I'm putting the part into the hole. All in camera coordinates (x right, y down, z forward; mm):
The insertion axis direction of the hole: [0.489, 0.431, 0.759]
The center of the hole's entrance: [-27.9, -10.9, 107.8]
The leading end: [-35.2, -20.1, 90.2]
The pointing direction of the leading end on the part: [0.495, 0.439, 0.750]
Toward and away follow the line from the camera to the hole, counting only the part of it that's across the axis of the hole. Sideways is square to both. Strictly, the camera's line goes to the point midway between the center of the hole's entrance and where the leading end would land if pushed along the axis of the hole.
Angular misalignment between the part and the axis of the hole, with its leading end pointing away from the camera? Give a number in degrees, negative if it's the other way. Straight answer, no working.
-1
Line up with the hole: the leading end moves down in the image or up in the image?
down
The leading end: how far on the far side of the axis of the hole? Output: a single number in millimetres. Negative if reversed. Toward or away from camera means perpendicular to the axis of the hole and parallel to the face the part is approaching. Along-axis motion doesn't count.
-2.9
